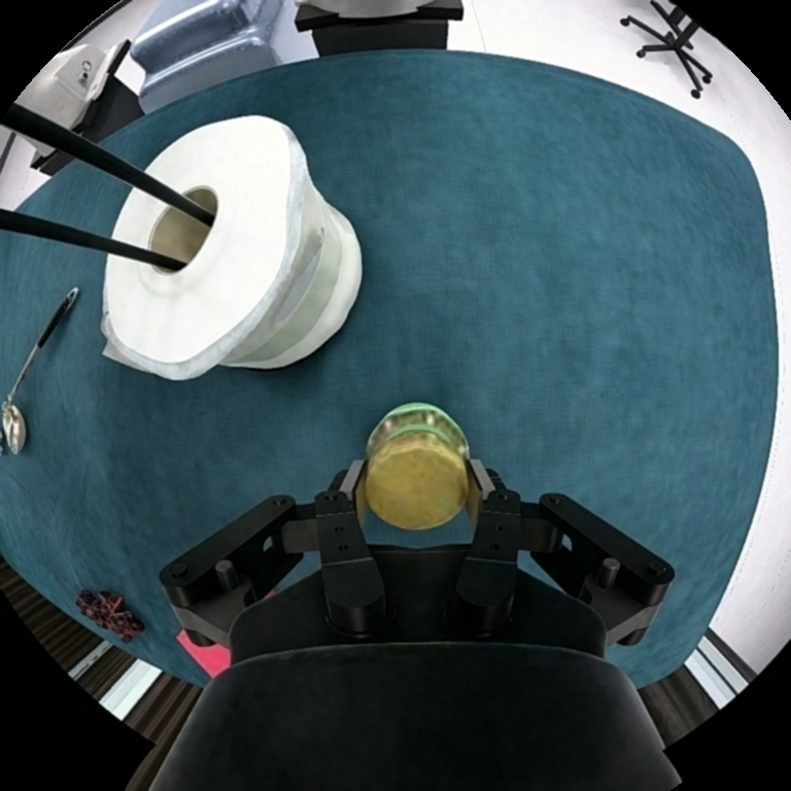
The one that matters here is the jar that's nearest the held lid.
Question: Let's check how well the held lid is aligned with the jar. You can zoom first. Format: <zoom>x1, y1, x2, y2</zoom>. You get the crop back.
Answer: <zoom>340, 410, 490, 560</zoom>
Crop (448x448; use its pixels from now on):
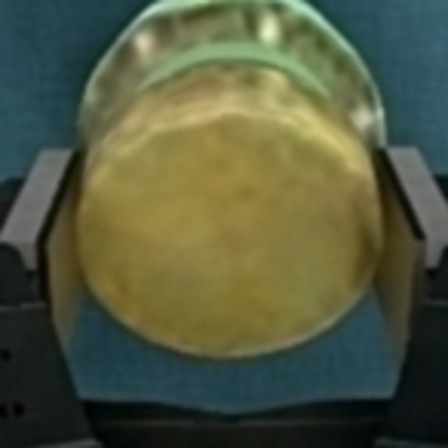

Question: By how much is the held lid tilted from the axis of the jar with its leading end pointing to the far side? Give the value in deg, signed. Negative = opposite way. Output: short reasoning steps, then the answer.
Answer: If it were straight, the held lid would be seen about 19° from end-on
It's seen about 35° from end-on
Its rear end leans 35 - 19 = 16° to the far side, so its leading end points to the near side
=> -16

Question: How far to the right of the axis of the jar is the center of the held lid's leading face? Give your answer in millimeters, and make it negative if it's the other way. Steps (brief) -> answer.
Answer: Leading end at (228, 192), jar at (231, 178)
Gap along the axis ≈ 7.7 mm
Pushed straight on, it lands at (228, 177)
Its miss has a component of 3.4 px left
Scale that way ≈ 5.91 px/mm
Offset = 3.4 / 5.91 = 0.6 mm
=> -0.6

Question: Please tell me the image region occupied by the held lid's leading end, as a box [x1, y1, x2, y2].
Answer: [83, 64, 372, 301]

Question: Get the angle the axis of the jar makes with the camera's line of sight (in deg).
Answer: 19°

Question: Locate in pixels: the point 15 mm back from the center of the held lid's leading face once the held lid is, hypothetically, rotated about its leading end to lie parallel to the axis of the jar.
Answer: (228, 226)
